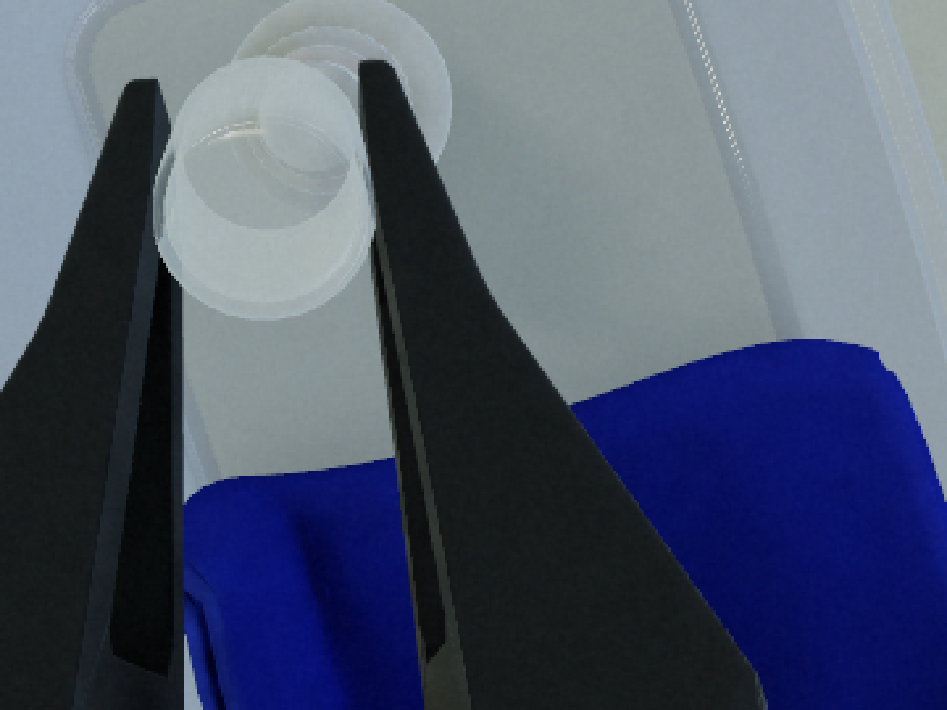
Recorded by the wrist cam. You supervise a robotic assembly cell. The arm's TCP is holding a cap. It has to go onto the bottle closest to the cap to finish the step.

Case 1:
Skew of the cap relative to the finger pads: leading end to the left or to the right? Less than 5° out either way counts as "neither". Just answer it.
neither

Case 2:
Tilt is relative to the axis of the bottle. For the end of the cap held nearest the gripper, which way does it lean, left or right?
right

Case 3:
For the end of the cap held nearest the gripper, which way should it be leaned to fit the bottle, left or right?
left

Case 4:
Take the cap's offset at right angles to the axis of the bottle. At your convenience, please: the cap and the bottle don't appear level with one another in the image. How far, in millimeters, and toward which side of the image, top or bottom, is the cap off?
Toward the bottom, 3.1 mm

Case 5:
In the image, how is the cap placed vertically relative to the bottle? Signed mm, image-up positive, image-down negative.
-3.1 mm

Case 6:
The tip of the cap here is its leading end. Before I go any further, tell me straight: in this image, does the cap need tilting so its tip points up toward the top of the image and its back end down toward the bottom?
No

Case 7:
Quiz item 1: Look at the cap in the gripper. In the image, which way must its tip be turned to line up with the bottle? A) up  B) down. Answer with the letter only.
B
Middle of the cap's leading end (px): x=267, y=148
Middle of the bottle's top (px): x=313, y=116
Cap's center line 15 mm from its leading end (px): x=265, y=185
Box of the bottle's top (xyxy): [257, 61, 369, 172]
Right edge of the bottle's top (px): x=369, y=116
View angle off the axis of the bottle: 5.1°
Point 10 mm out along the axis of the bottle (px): x=306, y=120
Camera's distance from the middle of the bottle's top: 16.5 cm

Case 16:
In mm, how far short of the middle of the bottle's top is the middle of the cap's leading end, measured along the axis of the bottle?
Unclear from nearly end-on: about 0 to 15 mm. A side view would help.
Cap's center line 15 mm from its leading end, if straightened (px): x=250, y=157
